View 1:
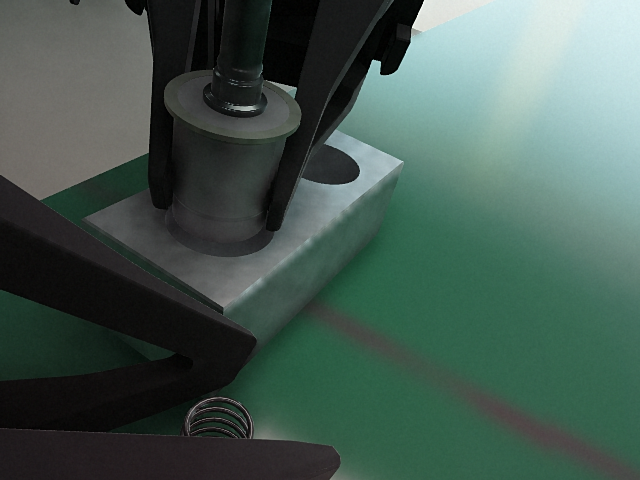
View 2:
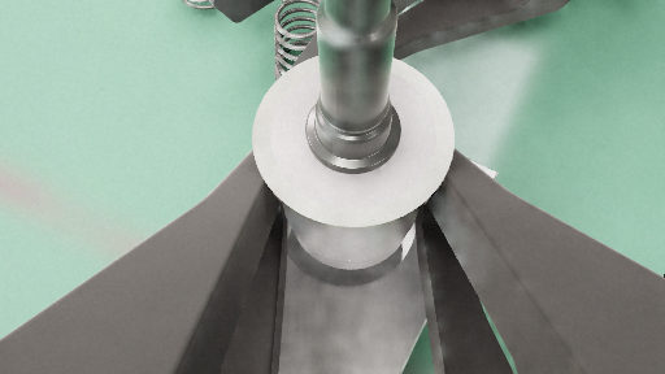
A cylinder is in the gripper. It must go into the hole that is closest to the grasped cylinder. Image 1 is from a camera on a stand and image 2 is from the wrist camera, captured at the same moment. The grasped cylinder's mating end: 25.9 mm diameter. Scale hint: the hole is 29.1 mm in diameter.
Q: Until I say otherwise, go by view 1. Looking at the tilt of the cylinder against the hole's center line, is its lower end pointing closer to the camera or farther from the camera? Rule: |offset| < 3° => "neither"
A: farther
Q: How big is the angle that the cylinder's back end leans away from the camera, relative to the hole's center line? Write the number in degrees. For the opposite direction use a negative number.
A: -4.3
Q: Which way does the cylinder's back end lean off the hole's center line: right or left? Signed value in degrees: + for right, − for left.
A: 0.0
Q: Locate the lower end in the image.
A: [219, 212]
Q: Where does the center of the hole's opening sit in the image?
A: [221, 221]
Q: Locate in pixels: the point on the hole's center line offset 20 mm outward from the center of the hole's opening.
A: [230, 157]
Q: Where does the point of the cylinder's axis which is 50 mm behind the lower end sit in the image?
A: [245, 23]
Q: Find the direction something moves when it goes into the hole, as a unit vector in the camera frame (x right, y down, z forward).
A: [-0.23, 0.78, 0.59]
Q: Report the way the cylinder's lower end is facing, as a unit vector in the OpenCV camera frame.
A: [-0.23, 0.73, 0.64]
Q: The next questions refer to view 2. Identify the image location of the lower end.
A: [350, 212]
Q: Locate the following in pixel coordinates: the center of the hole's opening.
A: [346, 216]
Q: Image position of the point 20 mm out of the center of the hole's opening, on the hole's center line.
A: [348, 183]
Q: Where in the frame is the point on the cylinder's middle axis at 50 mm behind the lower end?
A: [355, 61]
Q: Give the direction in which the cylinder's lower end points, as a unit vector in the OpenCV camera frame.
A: [0.02, 0.41, 0.91]
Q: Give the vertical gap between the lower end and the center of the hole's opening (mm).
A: 3.1 mm
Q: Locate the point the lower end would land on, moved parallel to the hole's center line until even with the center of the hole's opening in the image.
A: [350, 216]
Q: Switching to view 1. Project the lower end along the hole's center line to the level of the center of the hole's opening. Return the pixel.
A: [218, 221]
